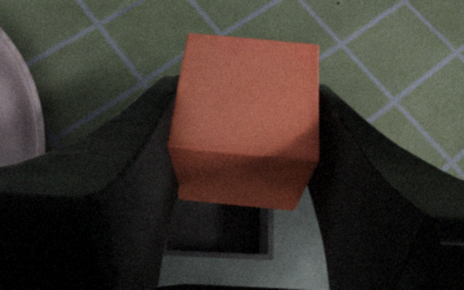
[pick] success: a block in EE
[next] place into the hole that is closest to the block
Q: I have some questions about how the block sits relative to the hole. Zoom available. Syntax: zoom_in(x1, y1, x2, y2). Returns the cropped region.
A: zoom_in(120, 20, 390, 290)
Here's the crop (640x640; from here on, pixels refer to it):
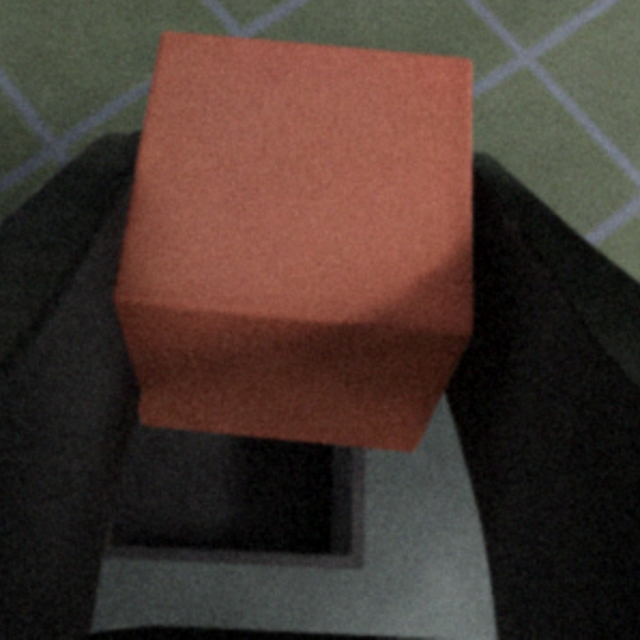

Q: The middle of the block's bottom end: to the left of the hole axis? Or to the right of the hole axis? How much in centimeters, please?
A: 0.7 cm right

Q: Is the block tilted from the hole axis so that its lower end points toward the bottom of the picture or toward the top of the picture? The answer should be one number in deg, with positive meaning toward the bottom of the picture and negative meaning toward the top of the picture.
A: 9.4

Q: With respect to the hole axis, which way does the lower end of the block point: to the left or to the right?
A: right

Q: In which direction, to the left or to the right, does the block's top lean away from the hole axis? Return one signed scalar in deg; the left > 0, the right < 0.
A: 3.0

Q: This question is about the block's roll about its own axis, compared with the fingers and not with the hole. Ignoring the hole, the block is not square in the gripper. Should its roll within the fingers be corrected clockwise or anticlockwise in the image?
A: Anticlockwise

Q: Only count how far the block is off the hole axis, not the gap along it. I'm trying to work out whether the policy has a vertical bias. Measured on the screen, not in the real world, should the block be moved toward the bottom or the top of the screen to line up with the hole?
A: Bottom

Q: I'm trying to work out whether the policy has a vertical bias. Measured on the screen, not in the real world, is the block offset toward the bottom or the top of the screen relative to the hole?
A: Top

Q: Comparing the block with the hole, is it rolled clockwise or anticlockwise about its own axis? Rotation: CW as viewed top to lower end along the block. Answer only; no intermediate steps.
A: clockwise

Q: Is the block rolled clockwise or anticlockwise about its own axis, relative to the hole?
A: clockwise
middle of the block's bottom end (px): (289, 318)
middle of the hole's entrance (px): (232, 425)
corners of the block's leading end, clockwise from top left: (177, 199), (421, 222), (416, 454), (139, 427)
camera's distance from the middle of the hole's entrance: 14.4 cm
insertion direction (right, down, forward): [-0.08, 0.32, 0.94]

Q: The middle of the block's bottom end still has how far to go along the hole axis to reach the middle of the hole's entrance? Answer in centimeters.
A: Can't tell exactly when looking along the axis: about 1.1 to 2.7 cm. A look from the side would settle it.
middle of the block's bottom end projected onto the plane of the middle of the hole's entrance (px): (278, 351)
